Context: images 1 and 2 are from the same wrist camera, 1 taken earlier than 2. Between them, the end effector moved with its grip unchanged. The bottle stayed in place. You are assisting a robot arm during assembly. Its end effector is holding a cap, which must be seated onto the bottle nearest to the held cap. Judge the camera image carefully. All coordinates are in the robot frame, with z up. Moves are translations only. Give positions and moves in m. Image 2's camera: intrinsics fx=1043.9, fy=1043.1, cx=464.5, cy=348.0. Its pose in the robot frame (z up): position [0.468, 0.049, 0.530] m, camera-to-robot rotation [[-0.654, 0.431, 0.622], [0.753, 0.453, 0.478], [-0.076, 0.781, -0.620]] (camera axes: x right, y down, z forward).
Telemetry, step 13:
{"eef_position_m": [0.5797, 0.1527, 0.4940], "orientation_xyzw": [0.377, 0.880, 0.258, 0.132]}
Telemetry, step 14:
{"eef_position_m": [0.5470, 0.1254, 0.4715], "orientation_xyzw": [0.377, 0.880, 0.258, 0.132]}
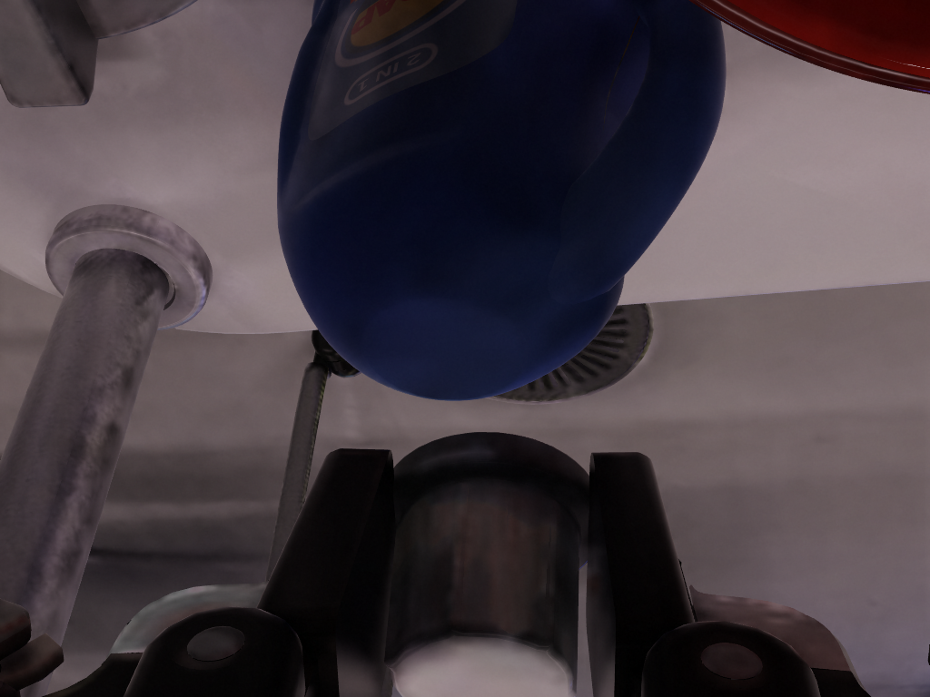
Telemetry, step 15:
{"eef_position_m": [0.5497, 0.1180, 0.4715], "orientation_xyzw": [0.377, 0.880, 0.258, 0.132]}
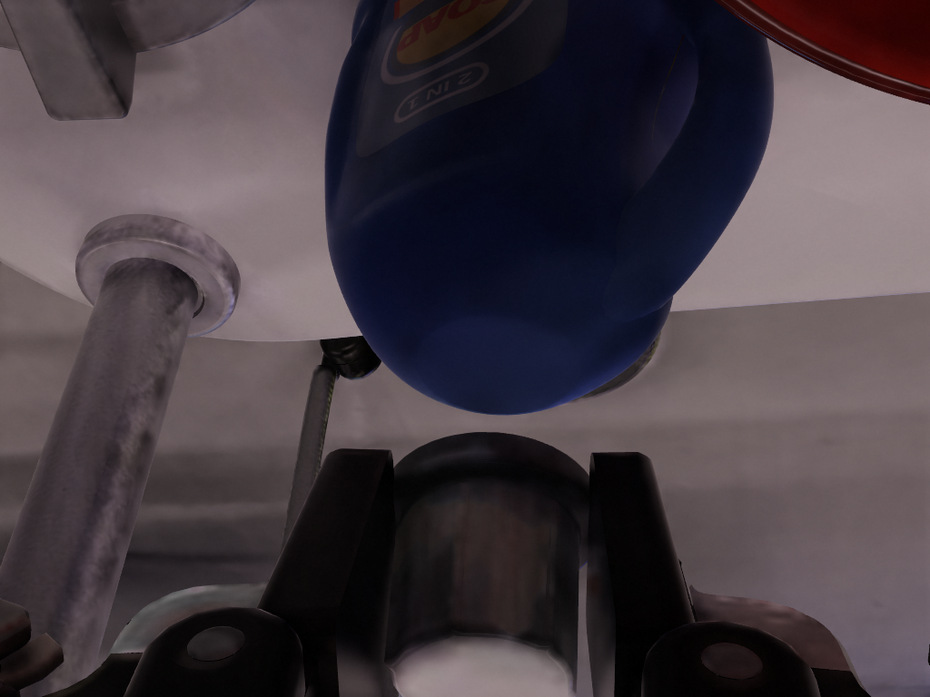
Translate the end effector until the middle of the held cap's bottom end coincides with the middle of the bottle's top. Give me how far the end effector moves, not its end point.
[0.0042, 0.0033, -0.0247]
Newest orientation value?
[0.377, 0.880, 0.258, 0.132]
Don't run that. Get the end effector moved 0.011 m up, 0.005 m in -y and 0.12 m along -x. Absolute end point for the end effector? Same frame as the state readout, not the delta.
[0.4297, 0.1130, 0.4825]
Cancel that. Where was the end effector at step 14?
[0.5470, 0.1254, 0.4715]
